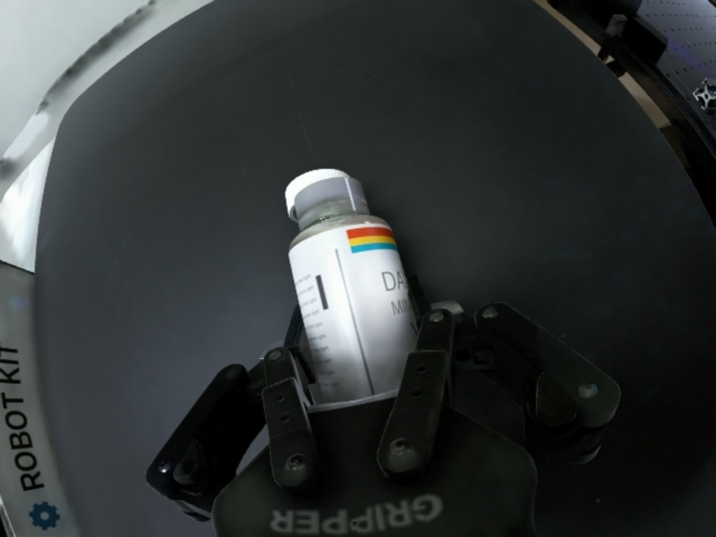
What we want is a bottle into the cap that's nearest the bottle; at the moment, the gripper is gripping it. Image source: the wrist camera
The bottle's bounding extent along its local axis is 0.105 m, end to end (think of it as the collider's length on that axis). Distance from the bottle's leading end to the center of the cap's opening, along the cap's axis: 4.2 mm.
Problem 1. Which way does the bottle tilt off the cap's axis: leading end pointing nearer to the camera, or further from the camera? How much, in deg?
5 degrees nearer
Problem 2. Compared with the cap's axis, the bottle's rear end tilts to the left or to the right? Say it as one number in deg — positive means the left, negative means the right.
-1
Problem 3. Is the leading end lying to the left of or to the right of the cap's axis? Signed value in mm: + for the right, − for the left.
4.1
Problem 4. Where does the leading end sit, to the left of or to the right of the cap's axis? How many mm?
4.1 mm right
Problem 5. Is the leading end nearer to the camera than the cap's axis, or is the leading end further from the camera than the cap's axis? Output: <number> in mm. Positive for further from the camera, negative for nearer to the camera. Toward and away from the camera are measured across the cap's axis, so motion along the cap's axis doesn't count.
-22.1
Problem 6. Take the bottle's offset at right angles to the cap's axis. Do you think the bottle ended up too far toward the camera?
Yes
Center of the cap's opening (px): [323, 208]
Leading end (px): [328, 194]
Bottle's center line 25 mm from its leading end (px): [339, 240]
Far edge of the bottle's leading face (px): [330, 207]
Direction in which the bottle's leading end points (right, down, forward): [-0.25, -0.95, 0.19]
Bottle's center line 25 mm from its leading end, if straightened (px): [338, 239]
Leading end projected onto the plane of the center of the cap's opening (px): [326, 187]
